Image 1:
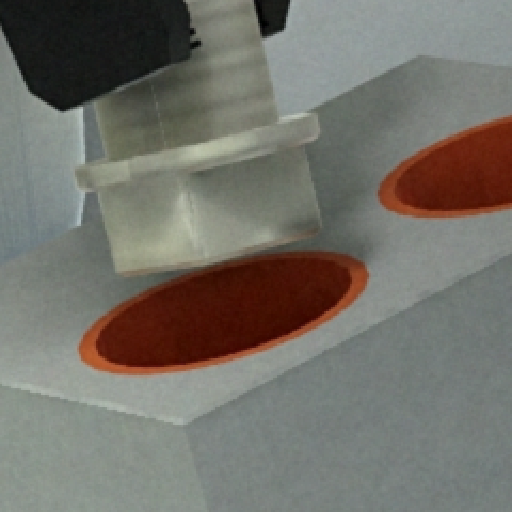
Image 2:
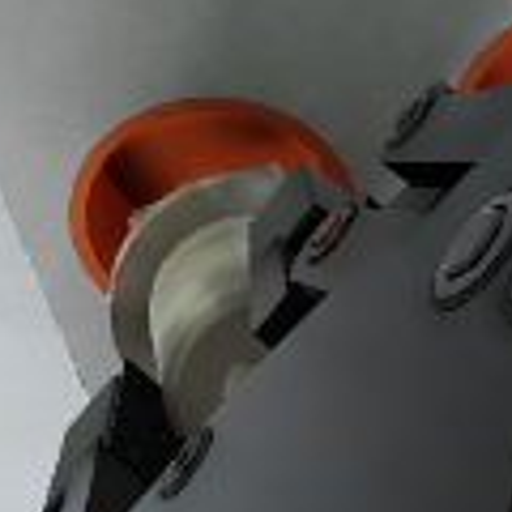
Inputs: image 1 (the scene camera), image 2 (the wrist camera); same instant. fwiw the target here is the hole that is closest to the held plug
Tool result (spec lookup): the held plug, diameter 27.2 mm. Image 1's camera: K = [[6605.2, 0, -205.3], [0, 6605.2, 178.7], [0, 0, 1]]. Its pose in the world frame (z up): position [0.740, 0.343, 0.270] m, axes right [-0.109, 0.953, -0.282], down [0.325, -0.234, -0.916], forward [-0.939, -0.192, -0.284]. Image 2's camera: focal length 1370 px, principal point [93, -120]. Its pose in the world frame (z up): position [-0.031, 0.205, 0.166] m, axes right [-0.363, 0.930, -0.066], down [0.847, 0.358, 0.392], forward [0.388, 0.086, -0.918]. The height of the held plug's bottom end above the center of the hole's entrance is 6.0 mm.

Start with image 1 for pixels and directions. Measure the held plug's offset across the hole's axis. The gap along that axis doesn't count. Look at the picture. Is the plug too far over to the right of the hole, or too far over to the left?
right
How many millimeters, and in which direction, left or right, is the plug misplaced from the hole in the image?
1 mm, right
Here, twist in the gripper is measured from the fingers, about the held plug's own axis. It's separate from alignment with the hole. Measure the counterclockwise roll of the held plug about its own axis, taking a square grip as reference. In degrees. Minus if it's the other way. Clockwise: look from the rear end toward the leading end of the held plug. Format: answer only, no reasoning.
-30
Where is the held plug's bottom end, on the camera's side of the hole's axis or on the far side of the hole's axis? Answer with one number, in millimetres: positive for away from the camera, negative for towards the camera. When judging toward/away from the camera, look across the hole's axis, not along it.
1
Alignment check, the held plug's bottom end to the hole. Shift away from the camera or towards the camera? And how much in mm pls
Towards, 1 mm
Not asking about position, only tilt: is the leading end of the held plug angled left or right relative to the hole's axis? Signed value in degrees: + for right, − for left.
-3
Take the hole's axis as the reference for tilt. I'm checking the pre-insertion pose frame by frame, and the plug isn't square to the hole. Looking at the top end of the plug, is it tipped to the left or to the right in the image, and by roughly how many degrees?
To the right, about 3°
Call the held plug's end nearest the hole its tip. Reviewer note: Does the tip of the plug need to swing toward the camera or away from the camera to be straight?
The tip needs to swing 15° away from the camera.
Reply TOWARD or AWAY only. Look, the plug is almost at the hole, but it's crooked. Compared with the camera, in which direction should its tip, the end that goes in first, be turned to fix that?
AWAY
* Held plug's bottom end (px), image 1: [220, 256]
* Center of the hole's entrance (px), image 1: [223, 311]
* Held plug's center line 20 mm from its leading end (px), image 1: [179, 78]
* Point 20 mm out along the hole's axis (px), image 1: [174, 144]
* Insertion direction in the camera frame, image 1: [0.28, 0.92, 0.28]
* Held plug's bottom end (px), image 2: [227, 252]
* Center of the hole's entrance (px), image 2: [212, 221]
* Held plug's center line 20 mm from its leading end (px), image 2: [258, 342]
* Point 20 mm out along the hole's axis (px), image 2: [215, 344]
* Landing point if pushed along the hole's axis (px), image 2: [226, 218]
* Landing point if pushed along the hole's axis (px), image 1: [234, 306]
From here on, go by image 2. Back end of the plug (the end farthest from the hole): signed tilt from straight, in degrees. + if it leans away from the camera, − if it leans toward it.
-14°
